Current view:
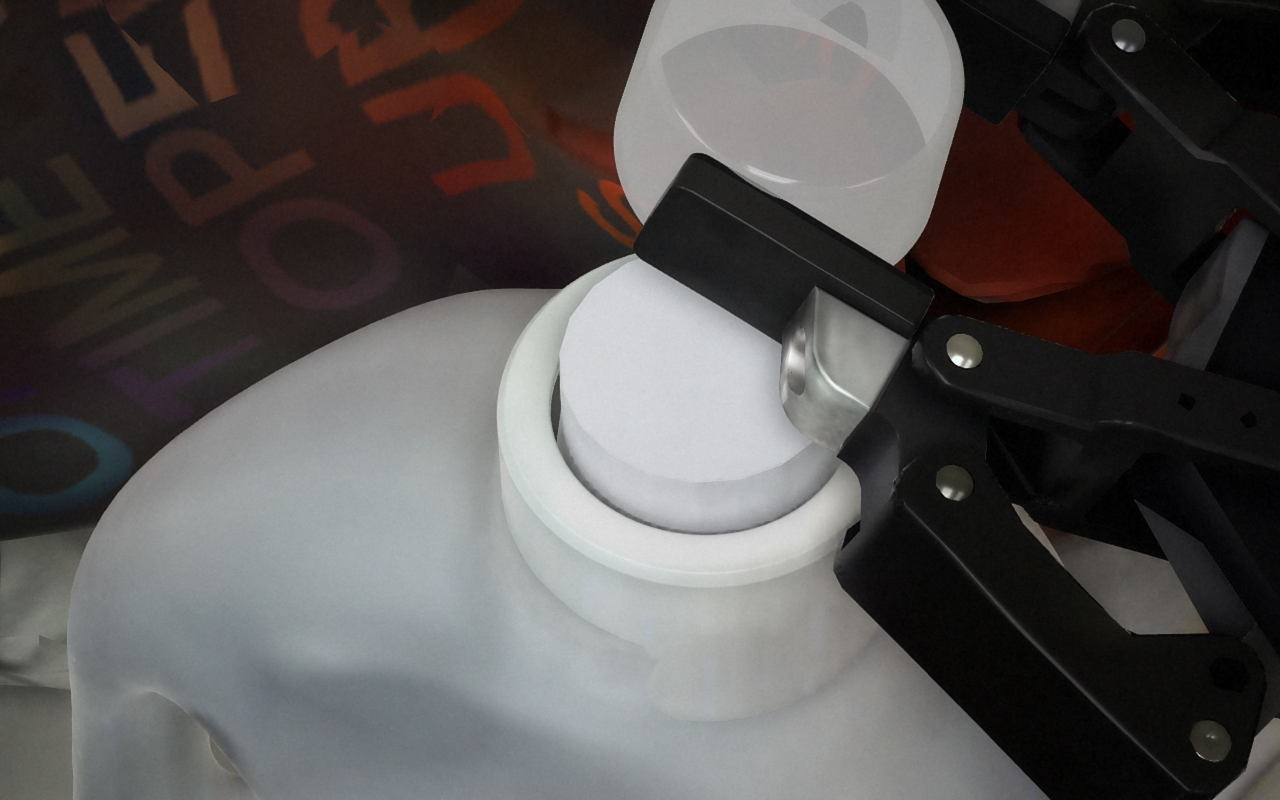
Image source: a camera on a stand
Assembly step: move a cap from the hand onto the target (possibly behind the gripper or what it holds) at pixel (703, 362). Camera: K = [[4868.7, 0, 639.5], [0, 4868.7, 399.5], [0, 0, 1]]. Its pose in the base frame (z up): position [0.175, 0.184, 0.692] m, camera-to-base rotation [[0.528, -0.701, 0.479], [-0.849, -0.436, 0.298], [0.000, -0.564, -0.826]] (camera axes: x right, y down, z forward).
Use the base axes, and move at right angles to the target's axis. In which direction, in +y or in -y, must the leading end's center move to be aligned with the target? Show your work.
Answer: Move right ≈ -9.2 mm, along [0.50, -0.87, 0.00]
Move away from the camera ≈ -24.3 mm, along [0.87, 0.50, 0.00]
y: -9.2 × -0.87 + -24.3 × 0.5 = -4.1 mm
So: -y

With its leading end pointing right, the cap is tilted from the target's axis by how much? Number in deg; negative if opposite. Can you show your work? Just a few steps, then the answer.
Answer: Leading end at (775, 156)
20 mm back along its center line: (801, 79)
If it were straight, that would be at (779, 67)
The difference has a component of 22.6 px right
At about 7.36 px/mm, that's 22.6 / 7.36 = 3.1 mm
Its top leans asin(3.1 / 20) = 9° that way, so its leading end points left
So: -9

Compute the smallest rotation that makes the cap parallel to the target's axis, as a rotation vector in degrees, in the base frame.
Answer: [-10, 0, 0]

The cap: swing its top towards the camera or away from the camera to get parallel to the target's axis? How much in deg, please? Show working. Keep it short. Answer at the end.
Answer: If it were straight, the cap would be seen about 37° from end-on
It's seen about 33° from end-on
Its top leans 37 - 33 = 4° towards the camera, so its leading end points away from the camera
So: 4° away

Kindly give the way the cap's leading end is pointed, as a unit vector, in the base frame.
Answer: [0.00, 0.18, -0.98]

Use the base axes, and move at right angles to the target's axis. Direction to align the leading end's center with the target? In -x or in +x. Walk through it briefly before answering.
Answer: Move right ≈ -9.2 mm, along [0.50, -0.87, 0.00]
Move away from the camera ≈ -24.3 mm, along [0.87, 0.50, 0.00]
x: -9.2 × 0.5 + -24.3 × 0.87 = -25.7 mm
So: -x

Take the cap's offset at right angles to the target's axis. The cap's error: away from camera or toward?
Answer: Away from the camera.

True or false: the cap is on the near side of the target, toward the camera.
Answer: False

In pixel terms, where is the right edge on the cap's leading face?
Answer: (937, 174)

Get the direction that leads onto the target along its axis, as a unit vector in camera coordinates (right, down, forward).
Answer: [0.00, 0.56, 0.83]

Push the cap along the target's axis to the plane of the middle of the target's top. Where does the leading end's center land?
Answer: (773, 223)
